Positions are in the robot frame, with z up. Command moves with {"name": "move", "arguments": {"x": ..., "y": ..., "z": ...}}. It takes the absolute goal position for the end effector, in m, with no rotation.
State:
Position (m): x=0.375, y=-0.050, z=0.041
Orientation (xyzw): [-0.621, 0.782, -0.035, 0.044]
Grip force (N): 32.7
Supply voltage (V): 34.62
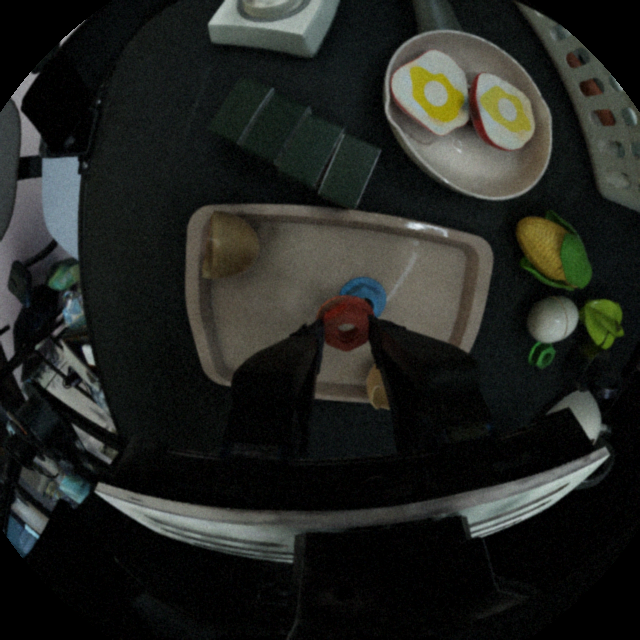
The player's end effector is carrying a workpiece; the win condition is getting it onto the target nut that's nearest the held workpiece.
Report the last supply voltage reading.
34.62 V
